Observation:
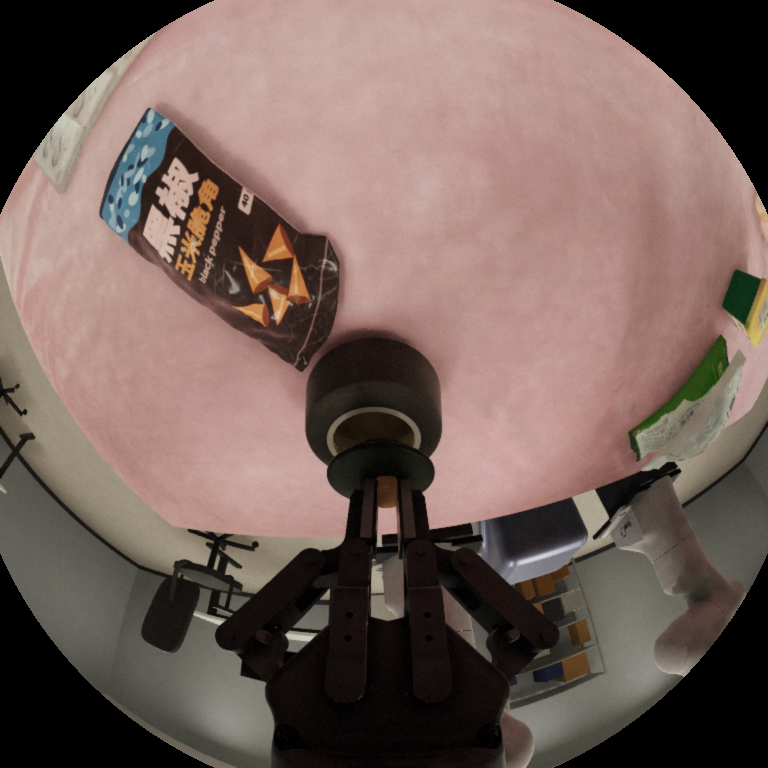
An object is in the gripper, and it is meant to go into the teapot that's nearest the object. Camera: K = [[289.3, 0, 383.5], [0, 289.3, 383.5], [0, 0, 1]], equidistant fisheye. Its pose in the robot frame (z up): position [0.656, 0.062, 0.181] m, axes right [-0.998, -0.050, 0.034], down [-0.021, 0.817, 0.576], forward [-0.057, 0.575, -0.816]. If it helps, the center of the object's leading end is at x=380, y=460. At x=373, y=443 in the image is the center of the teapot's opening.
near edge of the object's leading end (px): x=380, y=437
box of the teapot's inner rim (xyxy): [332, 412, 414, 468]
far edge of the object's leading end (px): x=380, y=480
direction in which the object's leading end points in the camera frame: [-0.02, -0.62, 0.79]
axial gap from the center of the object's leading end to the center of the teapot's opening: 13.6 mm
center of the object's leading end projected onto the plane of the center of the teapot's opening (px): x=379, y=443
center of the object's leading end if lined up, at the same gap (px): x=374, y=460
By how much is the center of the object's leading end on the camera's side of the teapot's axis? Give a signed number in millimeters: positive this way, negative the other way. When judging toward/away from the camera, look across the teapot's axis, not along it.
-0.8
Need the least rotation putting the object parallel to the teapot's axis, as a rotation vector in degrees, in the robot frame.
[3, -1, 0]
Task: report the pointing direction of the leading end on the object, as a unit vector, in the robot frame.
[-0.01, -0.05, -1.00]
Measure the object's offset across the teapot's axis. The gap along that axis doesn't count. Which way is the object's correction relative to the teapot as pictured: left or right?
Left
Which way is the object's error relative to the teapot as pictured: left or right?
Right
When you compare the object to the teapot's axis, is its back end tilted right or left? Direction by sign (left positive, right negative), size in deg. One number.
1
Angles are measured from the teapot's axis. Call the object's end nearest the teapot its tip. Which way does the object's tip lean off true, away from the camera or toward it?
Toward
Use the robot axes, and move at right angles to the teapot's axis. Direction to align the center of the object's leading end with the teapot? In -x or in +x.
+x
